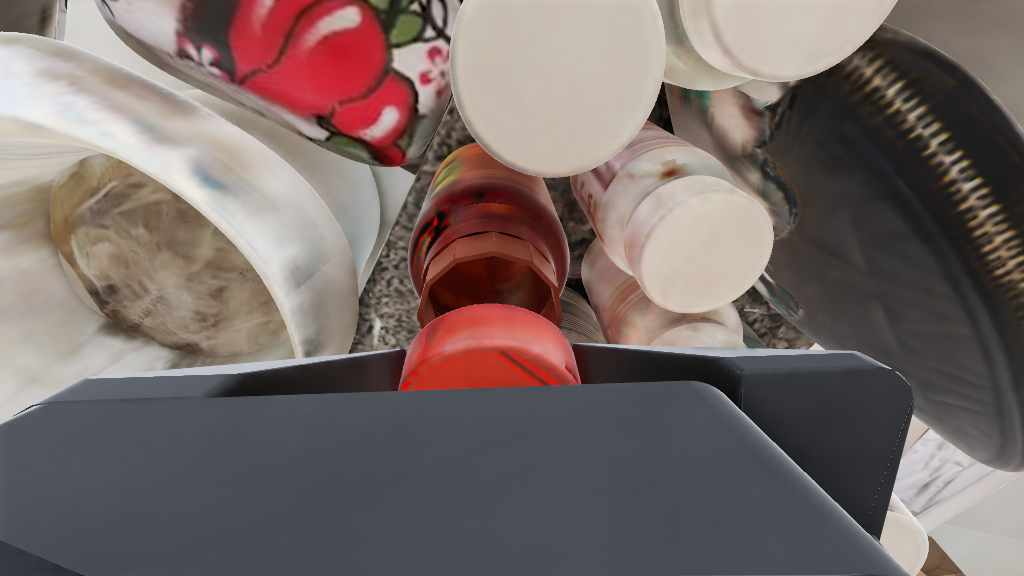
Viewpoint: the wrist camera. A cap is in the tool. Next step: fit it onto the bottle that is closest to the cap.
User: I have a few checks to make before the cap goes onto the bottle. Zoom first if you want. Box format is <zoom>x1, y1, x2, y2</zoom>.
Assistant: <zoom>330, 240, 620, 530</zoom>
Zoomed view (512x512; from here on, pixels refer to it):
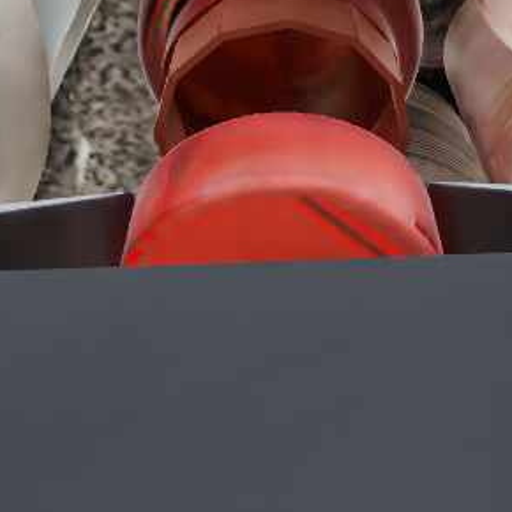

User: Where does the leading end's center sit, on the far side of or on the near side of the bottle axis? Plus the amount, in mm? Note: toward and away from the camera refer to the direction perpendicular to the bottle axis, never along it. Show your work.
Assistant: Leading end at [283, 230], bottle at [283, 136]
Gap along the axis ≈ 9.3 mm
Pushed straight on, it lands at [283, 193]
Its miss has a component of 57.1 px to the far side
Scale that way ≈ 4.97 px/mm
Offset = 57.1 / 4.97 = 11.5 mm
Answer: far side, 11.5 mm

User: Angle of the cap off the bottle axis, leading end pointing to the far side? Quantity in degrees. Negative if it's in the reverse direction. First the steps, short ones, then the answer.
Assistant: If it were straight, the cap would be seen about 40° from end-on
It's seen about 44° from end-on
Its rear end leans 44 - 40 = 4° to the far side, so its leading end points to the near side
Answer: -4

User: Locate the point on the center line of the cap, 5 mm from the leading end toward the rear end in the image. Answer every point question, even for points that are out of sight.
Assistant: [284, 253]

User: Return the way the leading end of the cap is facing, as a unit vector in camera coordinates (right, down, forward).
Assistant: [-0.05, -0.55, 0.83]

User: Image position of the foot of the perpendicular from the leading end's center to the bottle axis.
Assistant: [284, 171]
